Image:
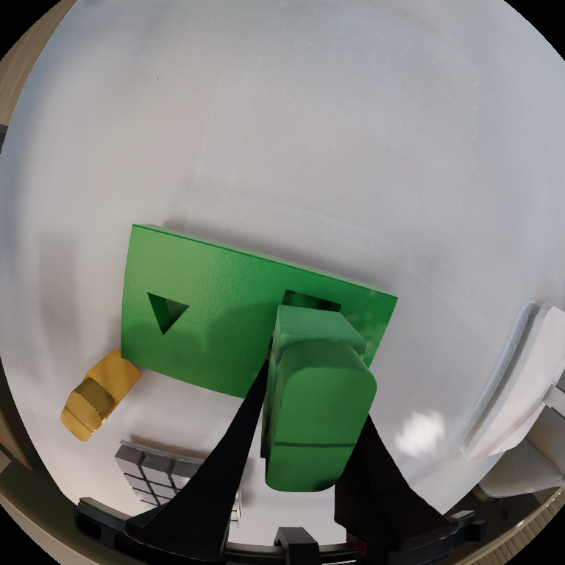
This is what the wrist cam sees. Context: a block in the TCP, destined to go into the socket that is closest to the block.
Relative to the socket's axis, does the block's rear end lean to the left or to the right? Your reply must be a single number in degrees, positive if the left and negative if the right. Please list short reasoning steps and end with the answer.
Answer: Leading end at (299, 365)
50 mm back along its center line: (313, 431)
If it were straight, that would be at (311, 436)
The difference has a component of 2.6 px to the right
At about 2.91 px/mm, that's 2.6 / 2.91 = 0.9 mm
Its rear end leans asin(0.9 / 50) = 1° that way, so its leading end points to the left
=> -1
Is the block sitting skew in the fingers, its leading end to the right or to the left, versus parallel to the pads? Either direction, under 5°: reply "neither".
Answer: neither
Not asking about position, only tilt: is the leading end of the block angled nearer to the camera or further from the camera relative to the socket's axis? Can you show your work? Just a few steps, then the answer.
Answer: If it were straight, the block would be seen about 32° from end-on
It's seen about 29° from end-on
Its rear end leans 32 - 29 = 3° nearer to the camera, so its leading end points further from the camera
=> further
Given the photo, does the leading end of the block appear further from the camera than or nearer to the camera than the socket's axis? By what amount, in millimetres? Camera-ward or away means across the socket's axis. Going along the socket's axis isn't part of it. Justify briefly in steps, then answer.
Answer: Leading end at (299, 365), socket at (297, 348)
Gap along the axis ≈ 14.5 mm
Pushed straight in, it lands at (297, 352)
Its miss has a component of 3.6 px further from the camera
Scale that way ≈ 1.53 px/mm
Offset = 3.6 / 1.53 = 2.4 mm
=> further, 2.4 mm
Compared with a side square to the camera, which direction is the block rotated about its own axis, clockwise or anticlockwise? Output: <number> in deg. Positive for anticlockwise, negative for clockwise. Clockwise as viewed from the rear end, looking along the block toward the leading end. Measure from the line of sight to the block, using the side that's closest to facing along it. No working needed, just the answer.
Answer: -20
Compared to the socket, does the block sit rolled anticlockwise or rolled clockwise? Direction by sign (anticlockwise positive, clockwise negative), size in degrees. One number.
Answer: 7
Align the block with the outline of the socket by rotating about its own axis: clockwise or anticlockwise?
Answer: clockwise
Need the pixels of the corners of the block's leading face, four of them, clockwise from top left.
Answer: (278, 304), (340, 312), (315, 412), (262, 408)
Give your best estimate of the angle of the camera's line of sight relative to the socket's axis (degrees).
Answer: 28°
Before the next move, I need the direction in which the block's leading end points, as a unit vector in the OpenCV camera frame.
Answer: [-0.03, -0.16, 0.99]
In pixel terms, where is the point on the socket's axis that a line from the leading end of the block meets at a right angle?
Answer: (299, 361)
